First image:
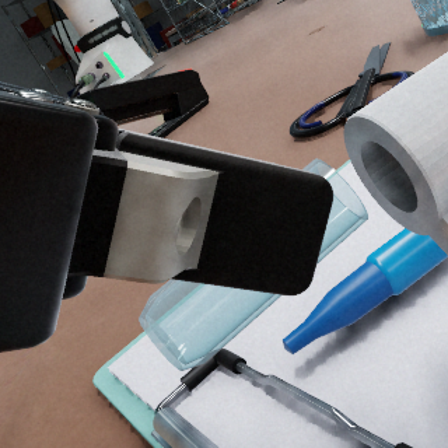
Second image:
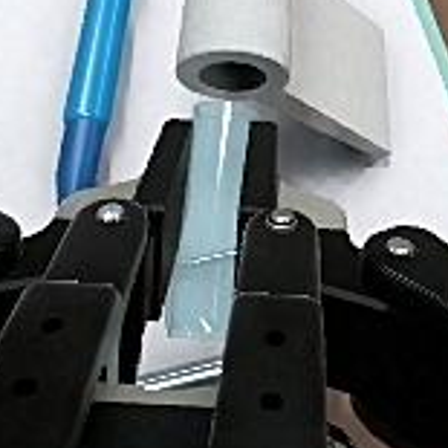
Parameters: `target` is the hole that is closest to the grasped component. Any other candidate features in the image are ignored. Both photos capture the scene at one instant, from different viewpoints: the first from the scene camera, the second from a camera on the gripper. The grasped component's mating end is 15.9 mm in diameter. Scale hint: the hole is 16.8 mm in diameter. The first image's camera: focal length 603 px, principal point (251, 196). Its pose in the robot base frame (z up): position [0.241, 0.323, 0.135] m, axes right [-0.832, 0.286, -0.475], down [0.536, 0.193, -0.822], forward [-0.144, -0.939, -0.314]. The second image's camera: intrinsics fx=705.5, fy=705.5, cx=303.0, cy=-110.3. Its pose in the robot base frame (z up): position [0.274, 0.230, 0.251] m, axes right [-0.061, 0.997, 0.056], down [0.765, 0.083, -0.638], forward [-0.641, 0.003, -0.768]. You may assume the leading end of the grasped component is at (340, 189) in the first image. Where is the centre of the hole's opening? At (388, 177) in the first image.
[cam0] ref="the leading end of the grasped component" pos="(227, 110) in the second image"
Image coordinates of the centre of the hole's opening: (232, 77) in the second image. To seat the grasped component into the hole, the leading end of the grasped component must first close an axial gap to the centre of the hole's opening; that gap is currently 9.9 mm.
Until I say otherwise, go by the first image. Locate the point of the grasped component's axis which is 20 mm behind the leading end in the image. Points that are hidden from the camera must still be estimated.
(262, 256)
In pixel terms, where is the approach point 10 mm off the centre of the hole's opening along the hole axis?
(348, 204)
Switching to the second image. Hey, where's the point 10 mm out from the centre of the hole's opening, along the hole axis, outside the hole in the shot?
(229, 116)
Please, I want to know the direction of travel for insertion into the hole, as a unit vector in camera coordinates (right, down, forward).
[0.01, -0.77, 0.64]
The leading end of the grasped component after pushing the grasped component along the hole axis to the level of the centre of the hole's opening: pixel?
(230, 71)
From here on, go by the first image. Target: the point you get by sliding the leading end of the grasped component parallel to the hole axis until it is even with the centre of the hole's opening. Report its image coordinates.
(379, 162)
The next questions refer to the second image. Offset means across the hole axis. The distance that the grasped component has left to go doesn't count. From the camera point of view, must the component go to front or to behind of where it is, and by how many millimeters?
To behind, 3 mm
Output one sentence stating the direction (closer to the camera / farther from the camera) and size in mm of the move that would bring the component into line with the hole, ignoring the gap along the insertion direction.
Move it 3 mm farther from the camera.
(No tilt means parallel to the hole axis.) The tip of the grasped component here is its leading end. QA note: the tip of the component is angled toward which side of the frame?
Right
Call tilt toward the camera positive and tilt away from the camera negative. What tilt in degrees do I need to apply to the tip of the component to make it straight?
-7.6°
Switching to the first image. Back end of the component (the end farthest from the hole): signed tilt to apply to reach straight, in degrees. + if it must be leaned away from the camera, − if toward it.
-4.9°
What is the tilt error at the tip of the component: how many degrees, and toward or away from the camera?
4.9° toward the camera
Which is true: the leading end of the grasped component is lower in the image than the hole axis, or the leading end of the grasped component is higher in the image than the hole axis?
Higher
